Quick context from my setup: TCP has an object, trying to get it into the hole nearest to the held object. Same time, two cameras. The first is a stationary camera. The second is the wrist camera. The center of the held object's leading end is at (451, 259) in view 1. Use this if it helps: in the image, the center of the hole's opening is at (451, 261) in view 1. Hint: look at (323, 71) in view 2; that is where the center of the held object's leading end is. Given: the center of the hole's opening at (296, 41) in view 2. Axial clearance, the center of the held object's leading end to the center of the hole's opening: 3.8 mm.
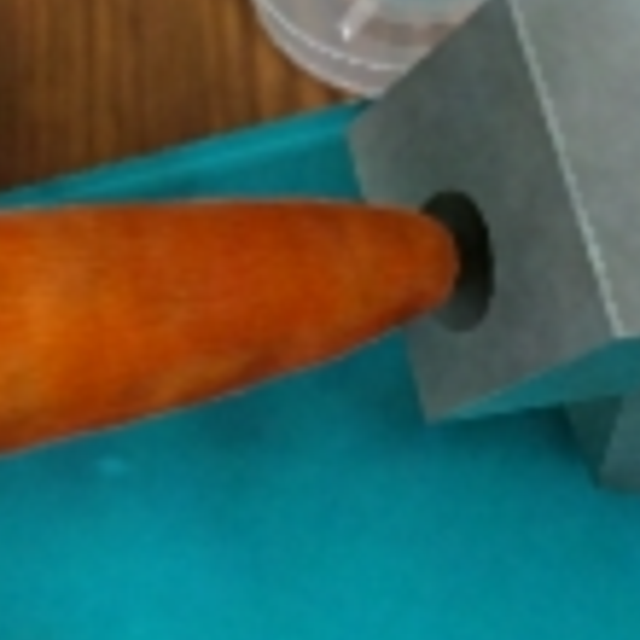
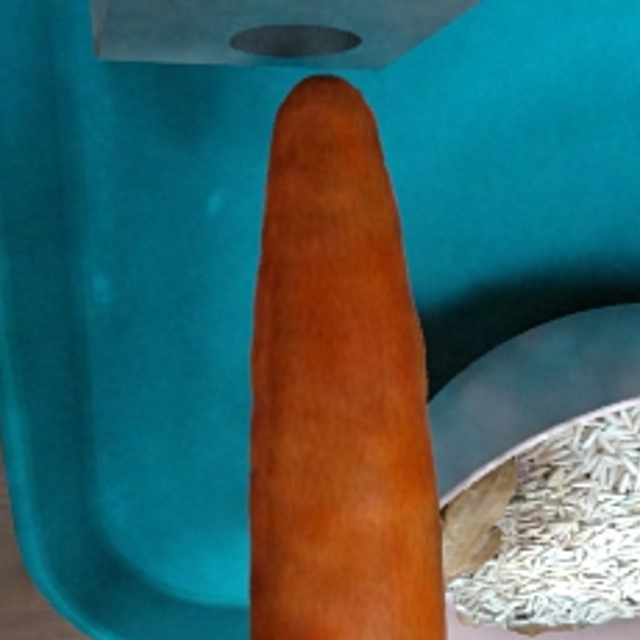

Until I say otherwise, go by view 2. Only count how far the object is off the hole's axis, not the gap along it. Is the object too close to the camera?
Yes.
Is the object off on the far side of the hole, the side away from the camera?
No
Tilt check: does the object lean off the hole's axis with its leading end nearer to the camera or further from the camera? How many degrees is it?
0 deg
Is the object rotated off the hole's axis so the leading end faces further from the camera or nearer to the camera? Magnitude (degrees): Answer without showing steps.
0 deg
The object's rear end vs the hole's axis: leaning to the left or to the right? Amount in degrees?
0 deg
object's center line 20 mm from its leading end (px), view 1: (252, 283)
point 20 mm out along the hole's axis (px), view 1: (261, 286)
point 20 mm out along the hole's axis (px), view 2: (304, 246)
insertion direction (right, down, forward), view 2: [-0.03, -0.96, -0.27]
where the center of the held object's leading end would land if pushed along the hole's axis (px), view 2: (322, 28)
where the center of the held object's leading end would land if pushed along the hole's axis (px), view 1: (488, 255)
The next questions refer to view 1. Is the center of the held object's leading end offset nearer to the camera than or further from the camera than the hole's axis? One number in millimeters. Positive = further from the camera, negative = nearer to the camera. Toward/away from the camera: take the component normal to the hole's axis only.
-5.5
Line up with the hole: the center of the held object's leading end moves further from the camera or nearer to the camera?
further
